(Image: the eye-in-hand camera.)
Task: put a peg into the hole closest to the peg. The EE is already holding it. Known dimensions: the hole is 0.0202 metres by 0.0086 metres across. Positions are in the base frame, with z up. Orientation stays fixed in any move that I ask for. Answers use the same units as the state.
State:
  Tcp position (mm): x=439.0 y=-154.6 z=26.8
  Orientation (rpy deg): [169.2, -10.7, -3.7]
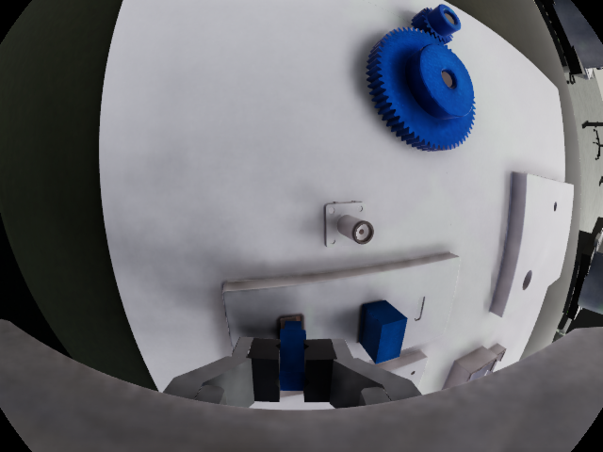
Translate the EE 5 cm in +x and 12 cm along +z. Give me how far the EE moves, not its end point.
x=50.0 y=0.0 z=120.0

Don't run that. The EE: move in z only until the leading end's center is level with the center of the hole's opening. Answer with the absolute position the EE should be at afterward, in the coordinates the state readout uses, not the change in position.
x=439.0 y=-154.6 z=25.6

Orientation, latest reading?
[169.2, -10.7, -3.7]
